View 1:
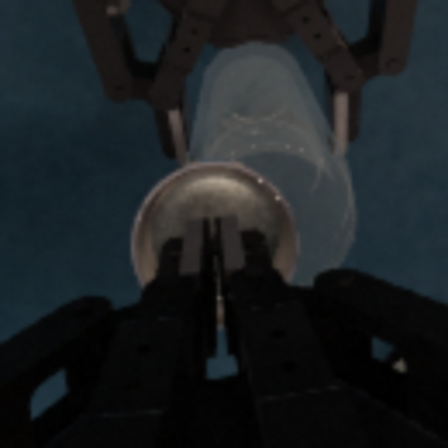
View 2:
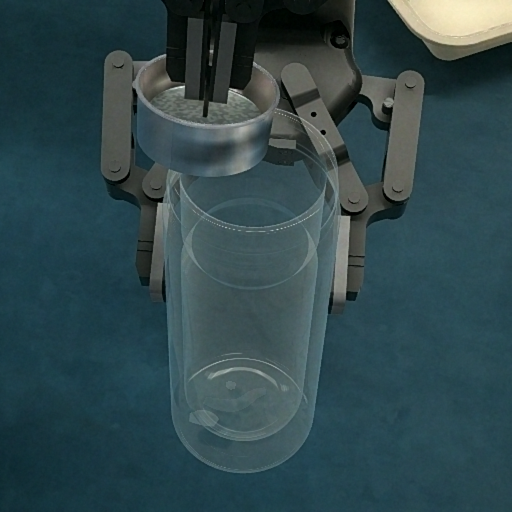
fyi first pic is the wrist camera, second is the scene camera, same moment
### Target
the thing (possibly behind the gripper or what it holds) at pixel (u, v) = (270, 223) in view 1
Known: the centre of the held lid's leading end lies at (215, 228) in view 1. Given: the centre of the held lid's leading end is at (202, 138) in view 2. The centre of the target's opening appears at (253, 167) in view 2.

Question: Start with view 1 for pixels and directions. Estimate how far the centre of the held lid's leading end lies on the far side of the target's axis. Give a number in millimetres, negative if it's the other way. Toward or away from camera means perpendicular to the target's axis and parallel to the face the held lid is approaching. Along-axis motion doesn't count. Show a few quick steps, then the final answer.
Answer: View 1: leading end at (215, 228), target at (270, 223)
View 2: leading end at (202, 138), target at (253, 167)
Let g be the gap along the axis, d the offset away from view 1's camera, and s the offset to the right in view 1
s ≈ -19.2 mm
In view 1 it looks -0.4 mm out along the axis: 0.47 g + 0.88 d + 0.09 s = -0.4
In view 2 it looks 9.5 mm out along the axis: 0.65 g - 0.76 d - 0.08 s = 9.5
Solving: g = 8.6 mm, d = -3.1 mm
Final answer: -3.1

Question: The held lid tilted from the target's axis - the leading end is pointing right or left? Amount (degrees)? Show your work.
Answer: Leading end at (215, 228)
30 mm back along its center line: (215, 252)
If it were straight, that would be at (211, 279)
The difference has a component of 4.5 px right
At about 3.46 px/mm, that's 4.5 / 3.46 = 1.3 mm
Its back end leans asin(1.3 / 30) = 2° that way, so its leading end points left
Final answer: 2° left

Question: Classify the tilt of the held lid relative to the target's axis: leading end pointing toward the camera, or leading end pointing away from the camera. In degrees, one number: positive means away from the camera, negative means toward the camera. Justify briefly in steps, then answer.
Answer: Leading end at (215, 228)
30 mm back along its center line: (215, 252)
If it were straight, that would be at (211, 279)
The difference has a component of 24.0 px toward the camera
At about 3.09 px/mm, that's 24.0 / 3.09 = 7.8 mm
Its back end leans asin(7.8 / 30) = 15° that way, so its leading end points away from the camera
Final answer: 15
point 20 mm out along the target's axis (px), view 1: (273, 253)
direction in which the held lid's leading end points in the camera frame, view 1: [-0.02, 0.01, 1.00]
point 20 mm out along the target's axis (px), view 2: (255, 130)
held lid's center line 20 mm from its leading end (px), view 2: (207, 91)
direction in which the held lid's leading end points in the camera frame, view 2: [-0.11, 0.77, 0.62]
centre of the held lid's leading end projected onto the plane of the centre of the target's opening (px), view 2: (202, 154)
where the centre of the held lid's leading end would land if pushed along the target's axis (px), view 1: (215, 216)
